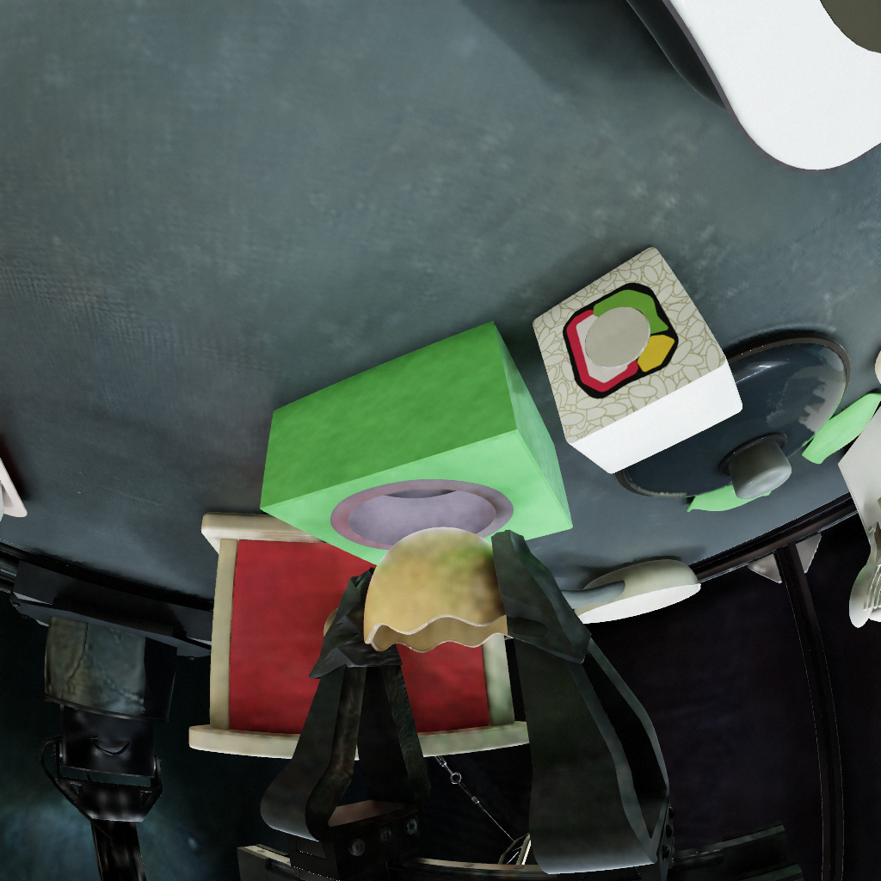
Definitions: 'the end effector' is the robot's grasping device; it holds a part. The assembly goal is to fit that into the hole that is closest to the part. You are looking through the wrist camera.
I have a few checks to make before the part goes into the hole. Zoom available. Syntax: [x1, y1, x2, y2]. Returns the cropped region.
[260, 370, 590, 700]
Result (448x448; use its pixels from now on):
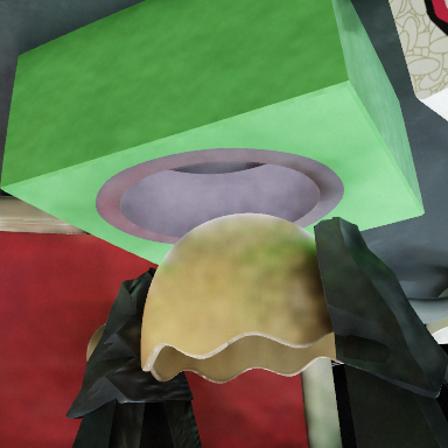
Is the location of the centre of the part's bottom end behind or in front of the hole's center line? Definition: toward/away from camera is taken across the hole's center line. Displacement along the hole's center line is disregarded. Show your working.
Leading end at (240, 221), hole at (220, 206)
Gap along the axis ≈ 4.6 mm
Pushed straight in, it lands at (239, 200)
Its miss has a component of 3.8 px toward the viewer
Scale that way ≈ 1.8 px/mm
Offset = 3.8 / 1.8 = 2.1 mm
So: in front
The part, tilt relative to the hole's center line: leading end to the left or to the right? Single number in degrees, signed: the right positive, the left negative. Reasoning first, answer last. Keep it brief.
Leading end at (240, 221)
30 mm back along its center line: (253, 364)
If it were straight, that would be at (252, 364)
The difference has a component of 0.5 px to the right
At about 5.25 px/mm, that's 0.5 / 5.25 = 0.1 mm
Its tail end leans asin(0.1 / 30) = 0° that way
So: 0
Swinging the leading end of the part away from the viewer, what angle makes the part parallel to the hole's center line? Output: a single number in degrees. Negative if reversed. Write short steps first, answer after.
If it were straight, the part would be seen about 69° from end-on
It's seen about 69° from end-on
Its tail end leans 69 - 69 = 0°
So: 0
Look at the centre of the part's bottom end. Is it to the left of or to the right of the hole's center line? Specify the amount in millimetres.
right, 4.1 mm
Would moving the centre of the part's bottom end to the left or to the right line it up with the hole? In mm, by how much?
left, 4.1 mm
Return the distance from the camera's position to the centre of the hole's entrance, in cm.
13.0 cm
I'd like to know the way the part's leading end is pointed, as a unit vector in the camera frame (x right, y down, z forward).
[-0.08, -0.83, 0.55]
